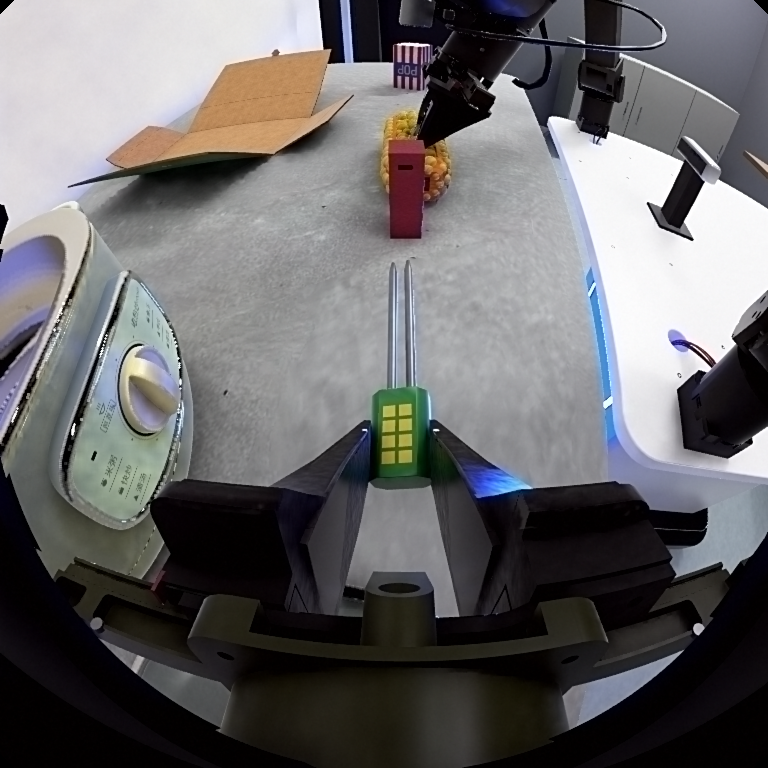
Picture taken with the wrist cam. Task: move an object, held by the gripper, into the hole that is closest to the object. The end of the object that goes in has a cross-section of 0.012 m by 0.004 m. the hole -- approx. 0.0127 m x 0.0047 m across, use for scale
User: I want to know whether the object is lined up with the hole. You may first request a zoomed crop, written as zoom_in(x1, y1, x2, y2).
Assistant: zoom_in(290, 140, 500, 350)
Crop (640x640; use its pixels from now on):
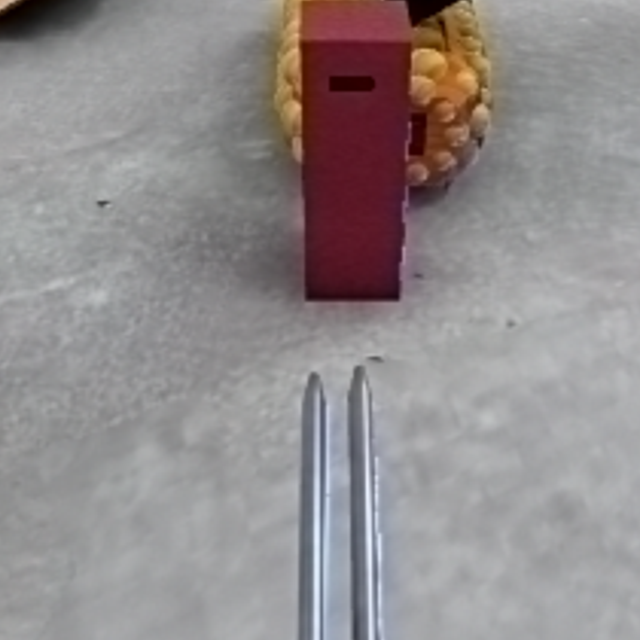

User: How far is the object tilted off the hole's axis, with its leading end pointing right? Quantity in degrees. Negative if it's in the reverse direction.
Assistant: 0

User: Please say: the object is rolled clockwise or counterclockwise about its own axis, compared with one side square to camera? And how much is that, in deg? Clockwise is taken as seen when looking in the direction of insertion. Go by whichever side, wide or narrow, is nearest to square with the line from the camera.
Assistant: 11 degrees counterclockwise

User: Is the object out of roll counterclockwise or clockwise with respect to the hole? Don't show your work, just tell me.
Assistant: counterclockwise

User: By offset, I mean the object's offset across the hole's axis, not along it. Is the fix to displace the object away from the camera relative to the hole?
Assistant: Yes

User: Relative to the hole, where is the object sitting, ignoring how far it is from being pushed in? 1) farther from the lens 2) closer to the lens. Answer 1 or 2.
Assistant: 2

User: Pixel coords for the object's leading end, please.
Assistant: (336, 371)

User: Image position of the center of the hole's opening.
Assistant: (350, 83)

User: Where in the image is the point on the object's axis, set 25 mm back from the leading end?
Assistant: (337, 470)

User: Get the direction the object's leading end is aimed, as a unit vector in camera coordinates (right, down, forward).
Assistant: [0.02, -0.85, 0.52]

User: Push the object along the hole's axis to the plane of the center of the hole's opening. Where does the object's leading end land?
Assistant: (329, 77)
